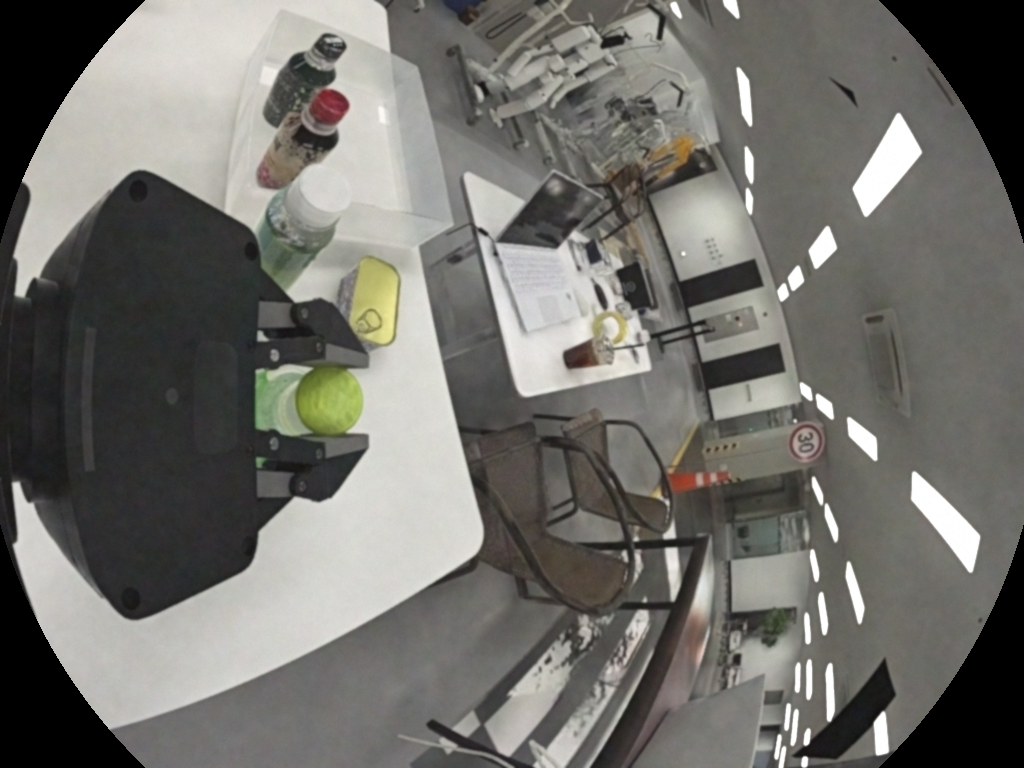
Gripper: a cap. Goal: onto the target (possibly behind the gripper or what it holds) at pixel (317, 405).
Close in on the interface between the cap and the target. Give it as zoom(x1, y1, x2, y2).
zoom(290, 360, 410, 480)
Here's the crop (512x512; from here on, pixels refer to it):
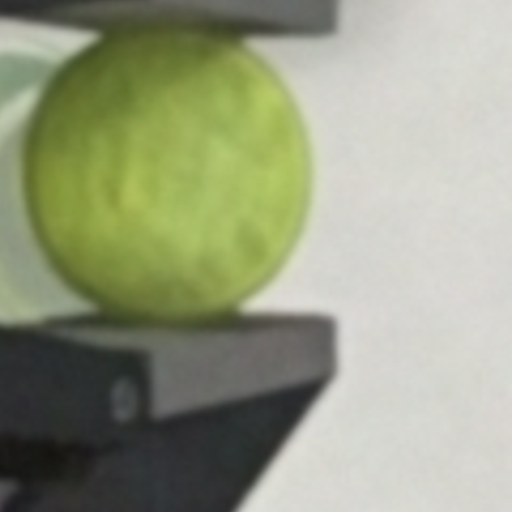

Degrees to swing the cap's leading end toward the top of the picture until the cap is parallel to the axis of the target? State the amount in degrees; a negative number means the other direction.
-2

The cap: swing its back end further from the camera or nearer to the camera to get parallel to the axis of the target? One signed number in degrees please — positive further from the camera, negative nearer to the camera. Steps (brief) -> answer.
If it were straight, the cap would be seen about 27° from end-on
It's seen about 7° from end-on
Its back end leans 27 - 7 = 20° nearer to the camera, so its leading end points further from the camera
Final answer: +20

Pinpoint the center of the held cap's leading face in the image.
(157, 174)

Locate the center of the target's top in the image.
(118, 196)

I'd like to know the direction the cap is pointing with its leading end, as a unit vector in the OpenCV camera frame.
[-0.59, 0.06, 0.81]

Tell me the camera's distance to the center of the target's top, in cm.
17.9 cm

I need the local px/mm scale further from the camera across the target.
7.9

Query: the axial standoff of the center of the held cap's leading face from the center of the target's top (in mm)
11.8

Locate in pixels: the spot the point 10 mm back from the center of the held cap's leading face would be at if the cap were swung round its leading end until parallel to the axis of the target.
(197, 156)

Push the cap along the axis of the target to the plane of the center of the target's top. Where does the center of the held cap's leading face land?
(115, 193)
